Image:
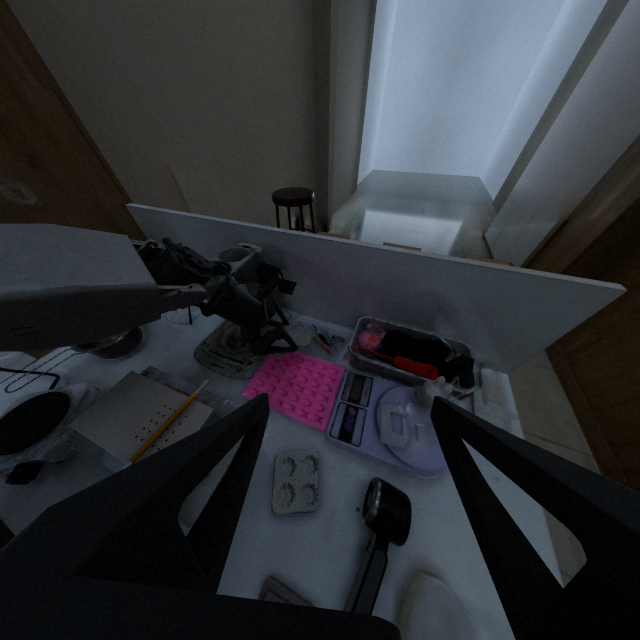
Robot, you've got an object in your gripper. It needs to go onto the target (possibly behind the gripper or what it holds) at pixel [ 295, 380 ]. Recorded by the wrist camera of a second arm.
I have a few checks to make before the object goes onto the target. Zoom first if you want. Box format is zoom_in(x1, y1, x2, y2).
zoom_in(180, 270, 400, 490)
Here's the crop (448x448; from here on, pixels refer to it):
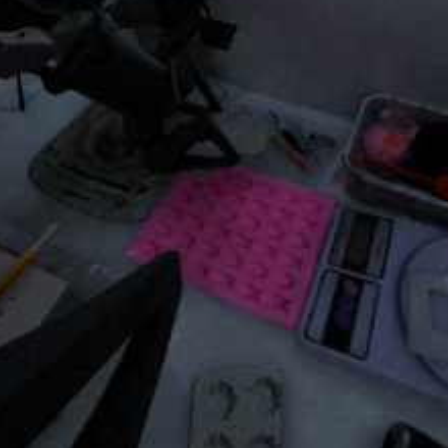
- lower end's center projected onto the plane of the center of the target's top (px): (231, 182)
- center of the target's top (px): (234, 225)
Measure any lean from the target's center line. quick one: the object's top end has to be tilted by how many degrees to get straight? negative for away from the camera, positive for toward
+9°
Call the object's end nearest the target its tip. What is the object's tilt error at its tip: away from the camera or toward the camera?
The tip is off by 9° toward the camera.
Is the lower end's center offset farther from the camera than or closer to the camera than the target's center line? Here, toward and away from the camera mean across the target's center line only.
farther
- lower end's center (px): (223, 142)
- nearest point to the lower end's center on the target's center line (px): (226, 188)
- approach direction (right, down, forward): [0.01, 0.68, 0.74]
